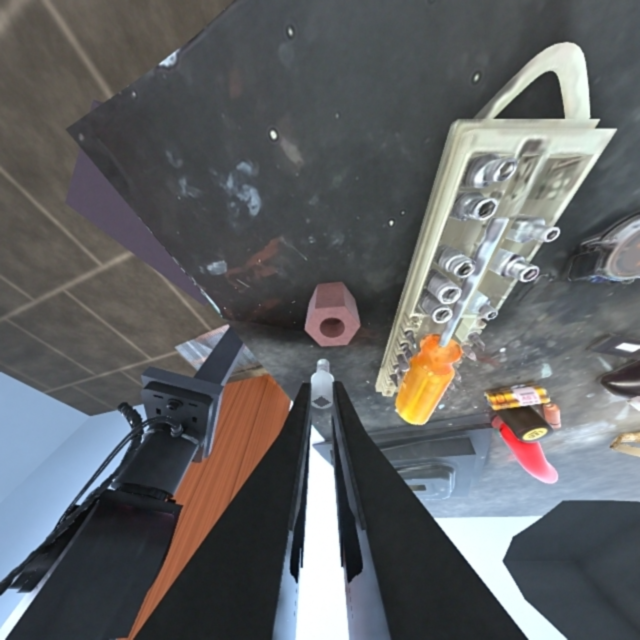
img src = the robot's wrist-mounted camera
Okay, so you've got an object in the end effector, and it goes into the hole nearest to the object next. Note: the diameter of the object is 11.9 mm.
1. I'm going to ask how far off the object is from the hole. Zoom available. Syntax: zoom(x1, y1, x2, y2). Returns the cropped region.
zoom(260, 300, 390, 430)
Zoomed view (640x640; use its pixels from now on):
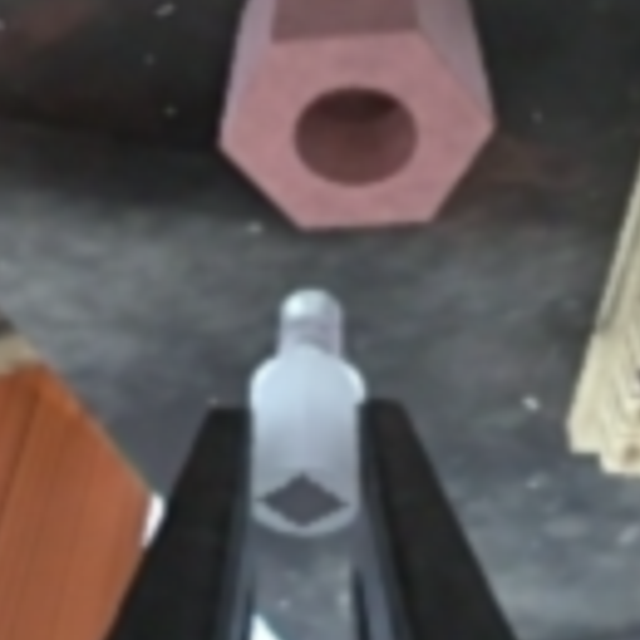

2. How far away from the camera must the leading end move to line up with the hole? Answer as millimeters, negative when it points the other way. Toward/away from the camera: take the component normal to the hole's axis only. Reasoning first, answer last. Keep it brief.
Leading end at [311, 309], hole at [355, 138]
Gap along the axis ≈ 25.2 mm
Pushed straight in, it lands at [316, 173]
Its miss has a component of 35.3 px farther from the camera
Scale that way ≈ 5.61 px/mm
Offset = 35.3 / 5.61 = 6.3 mm
Answer: -6.3

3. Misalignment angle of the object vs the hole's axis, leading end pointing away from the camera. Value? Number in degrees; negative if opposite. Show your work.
Leading end at [311, 309]
20 mm back along its center line: [304, 458]
If it were straight, that would be at [305, 460]
The difference has a component of 2.6 px closer to the camera
At about 5.84 px/mm, that's 2.6 / 5.84 = 0.4 mm
Its rear end leans asin(0.4 / 20) = 1° that way, so its leading end points farther from the camera
Answer: 1

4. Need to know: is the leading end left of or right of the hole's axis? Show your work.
Leading end at [311, 309], hole at [355, 138]
Gap along the axis ≈ 25.2 mm
Pushed straight in, it lands at [316, 173]
Its miss has a component of 38.8 px left
Scale that way ≈ 7.21 px/mm
Offset = 38.8 / 7.21 = 5.4 mm
Answer: Left
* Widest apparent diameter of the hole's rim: 126 px
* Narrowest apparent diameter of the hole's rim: 99 px
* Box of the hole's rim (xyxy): [292, 86, 418, 186]
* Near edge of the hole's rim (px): [356, 86]
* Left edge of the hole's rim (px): [292, 137]
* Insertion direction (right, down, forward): [0.04, -0.58, 0.81]
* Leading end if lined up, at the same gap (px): [357, 273]
